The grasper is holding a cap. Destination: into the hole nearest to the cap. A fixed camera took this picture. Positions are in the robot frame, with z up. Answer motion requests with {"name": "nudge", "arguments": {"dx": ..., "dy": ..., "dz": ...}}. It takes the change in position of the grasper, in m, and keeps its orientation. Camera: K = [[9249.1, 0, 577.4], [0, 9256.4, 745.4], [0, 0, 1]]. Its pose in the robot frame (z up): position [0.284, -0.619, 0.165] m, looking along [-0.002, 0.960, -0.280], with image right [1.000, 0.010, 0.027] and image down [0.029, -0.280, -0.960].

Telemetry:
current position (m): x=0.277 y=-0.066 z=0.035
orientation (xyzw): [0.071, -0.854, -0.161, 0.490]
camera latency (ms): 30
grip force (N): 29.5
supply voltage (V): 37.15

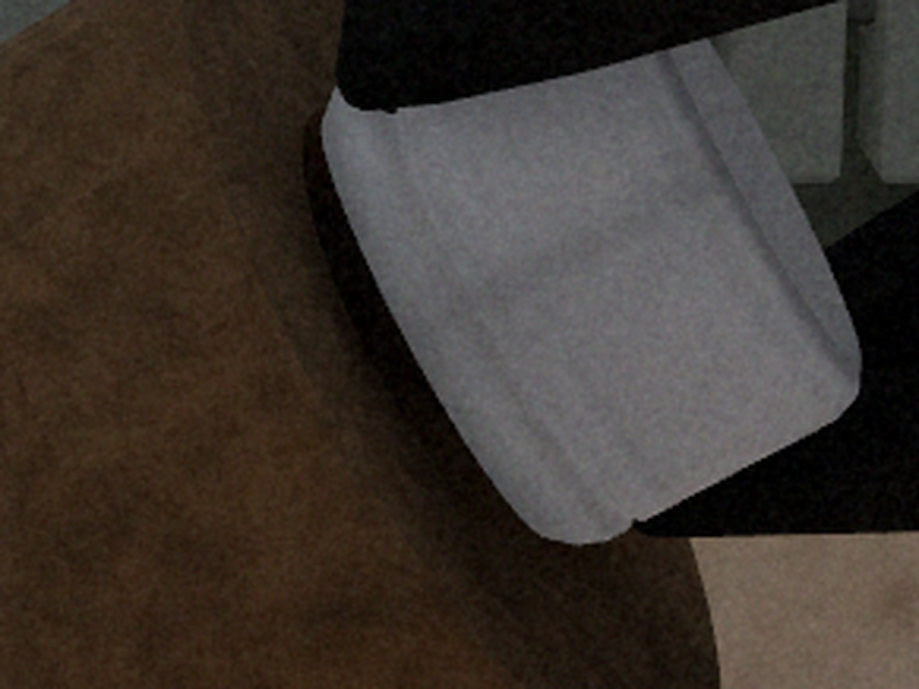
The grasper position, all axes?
x=0.277 y=-0.066 z=0.035
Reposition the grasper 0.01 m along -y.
{"name": "nudge", "arguments": {"dx": 0.000, "dy": -0.010, "dz": 0.000}}
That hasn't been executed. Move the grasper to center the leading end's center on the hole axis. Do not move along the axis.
{"name": "nudge", "arguments": {"dx": 0.003, "dy": 0.009, "dz": -0.002}}
